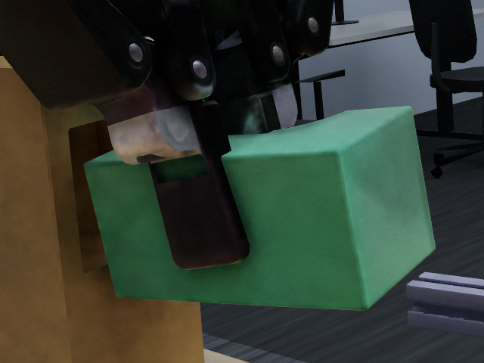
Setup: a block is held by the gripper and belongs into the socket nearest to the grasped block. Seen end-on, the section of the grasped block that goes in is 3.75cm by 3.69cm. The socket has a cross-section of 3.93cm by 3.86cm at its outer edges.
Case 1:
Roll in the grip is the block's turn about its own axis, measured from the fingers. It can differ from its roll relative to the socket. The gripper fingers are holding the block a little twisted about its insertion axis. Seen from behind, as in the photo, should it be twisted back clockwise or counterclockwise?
Clockwise

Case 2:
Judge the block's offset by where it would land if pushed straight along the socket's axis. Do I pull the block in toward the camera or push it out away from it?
Pull it in toward the camera, 0.7 mm.

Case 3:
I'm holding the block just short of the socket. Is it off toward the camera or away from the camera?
It's off away from the camera.

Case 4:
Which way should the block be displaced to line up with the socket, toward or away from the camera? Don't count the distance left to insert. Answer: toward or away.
toward

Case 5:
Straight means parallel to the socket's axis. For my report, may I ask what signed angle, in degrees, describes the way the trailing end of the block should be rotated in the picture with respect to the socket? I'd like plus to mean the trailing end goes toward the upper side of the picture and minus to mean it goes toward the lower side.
-5°

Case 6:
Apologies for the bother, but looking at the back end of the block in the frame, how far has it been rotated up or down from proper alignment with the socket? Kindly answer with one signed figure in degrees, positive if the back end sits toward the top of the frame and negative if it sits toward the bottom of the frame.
+5°

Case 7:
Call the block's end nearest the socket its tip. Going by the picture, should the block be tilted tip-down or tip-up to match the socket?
tip-up

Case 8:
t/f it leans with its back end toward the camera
true

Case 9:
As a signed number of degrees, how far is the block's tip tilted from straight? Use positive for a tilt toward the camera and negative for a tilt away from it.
-3°

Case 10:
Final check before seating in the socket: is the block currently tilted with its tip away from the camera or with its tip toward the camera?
It is tilted with its tip 3° away from the camera.

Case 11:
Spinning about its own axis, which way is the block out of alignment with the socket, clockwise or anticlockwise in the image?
It's out anticlockwise.

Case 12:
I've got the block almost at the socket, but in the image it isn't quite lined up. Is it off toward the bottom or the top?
bottom

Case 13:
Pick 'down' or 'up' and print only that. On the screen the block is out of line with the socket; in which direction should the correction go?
up

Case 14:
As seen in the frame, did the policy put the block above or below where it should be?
Below
